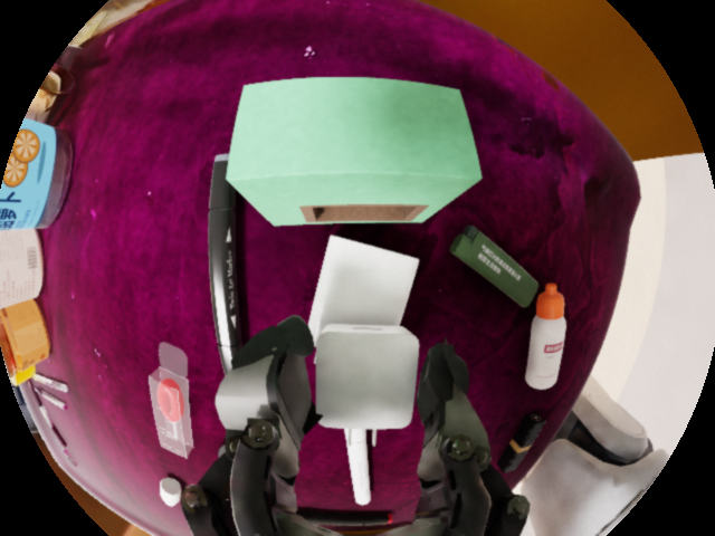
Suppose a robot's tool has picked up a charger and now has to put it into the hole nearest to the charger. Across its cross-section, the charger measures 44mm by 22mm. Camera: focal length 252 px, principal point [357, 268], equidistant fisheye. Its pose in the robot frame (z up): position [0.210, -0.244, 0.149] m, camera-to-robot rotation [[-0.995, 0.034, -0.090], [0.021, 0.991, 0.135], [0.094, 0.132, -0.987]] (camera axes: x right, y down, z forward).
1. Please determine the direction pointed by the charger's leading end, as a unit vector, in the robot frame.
[-0.08, -0.98, -0.19]

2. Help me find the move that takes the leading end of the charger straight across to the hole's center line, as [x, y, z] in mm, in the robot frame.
[0.2, -0.4, 1.7]

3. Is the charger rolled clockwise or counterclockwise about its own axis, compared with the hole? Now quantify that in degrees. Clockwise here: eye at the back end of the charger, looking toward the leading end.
counterclockwise, 4°

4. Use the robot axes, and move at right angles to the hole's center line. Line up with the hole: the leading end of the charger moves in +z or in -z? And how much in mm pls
+z, 1.7 mm

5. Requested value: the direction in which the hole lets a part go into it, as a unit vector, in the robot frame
[0.00, -0.98, -0.20]

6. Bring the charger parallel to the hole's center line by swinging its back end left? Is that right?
no

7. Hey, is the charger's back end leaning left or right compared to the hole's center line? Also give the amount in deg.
left, 5°
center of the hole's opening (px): [363, 213]
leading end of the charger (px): [367, 328]
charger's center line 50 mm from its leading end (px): [362, 423]
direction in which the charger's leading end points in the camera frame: [0.04, -1.00, 0.07]
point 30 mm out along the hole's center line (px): [365, 278]
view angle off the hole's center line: 74°
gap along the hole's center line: 53.0 mm
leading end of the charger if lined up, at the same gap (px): [367, 329]
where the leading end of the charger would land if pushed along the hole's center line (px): [362, 214]
